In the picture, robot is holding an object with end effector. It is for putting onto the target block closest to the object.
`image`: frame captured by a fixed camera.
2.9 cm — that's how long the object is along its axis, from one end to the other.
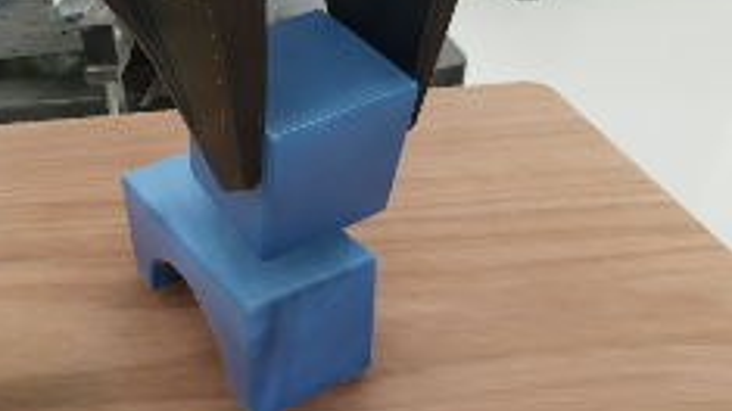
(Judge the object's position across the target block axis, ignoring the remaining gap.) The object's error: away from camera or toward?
Toward the camera.

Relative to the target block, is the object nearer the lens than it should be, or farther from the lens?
Nearer

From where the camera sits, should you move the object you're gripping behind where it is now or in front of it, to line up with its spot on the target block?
Behind

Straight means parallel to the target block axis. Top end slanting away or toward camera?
toward

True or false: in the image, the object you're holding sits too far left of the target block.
False

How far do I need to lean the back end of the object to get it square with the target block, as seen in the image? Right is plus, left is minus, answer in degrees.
-5.0°
